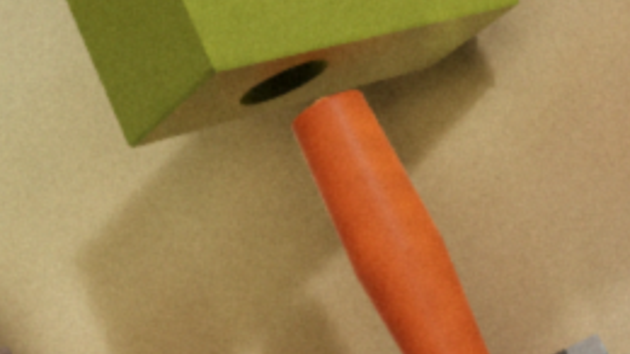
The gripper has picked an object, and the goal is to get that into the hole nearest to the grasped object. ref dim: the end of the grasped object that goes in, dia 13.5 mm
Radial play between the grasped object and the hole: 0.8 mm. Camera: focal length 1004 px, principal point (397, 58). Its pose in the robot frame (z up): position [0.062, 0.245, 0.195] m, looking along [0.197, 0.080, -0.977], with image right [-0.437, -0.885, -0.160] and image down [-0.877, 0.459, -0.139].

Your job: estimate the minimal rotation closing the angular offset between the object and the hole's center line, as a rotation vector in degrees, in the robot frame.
[0, -3, -1]

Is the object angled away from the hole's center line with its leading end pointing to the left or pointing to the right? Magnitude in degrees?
1° left

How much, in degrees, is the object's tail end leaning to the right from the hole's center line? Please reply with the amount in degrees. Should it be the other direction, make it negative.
1

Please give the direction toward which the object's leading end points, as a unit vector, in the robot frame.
[1.00, 0.03, -0.05]

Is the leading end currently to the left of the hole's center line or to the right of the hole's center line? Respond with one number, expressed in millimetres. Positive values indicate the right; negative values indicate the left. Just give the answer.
3.9

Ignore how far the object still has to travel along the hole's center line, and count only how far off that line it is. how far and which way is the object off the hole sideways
3.9 mm right

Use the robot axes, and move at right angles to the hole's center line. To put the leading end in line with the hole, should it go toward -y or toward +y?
+y

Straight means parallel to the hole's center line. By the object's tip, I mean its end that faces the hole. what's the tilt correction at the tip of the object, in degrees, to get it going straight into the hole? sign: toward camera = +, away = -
+3°

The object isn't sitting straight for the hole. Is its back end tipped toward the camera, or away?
Toward
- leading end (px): (320, 97)
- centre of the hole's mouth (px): (284, 82)
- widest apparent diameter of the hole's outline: 99 px
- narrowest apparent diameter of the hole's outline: 22 px
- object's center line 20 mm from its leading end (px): (378, 215)
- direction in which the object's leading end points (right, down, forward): [-0.45, -0.86, 0.25]
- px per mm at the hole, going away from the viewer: 1.5
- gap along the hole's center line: 4.6 mm
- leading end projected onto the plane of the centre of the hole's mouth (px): (307, 71)
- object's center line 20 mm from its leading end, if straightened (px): (376, 216)
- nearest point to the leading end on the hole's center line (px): (297, 109)
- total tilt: 3°
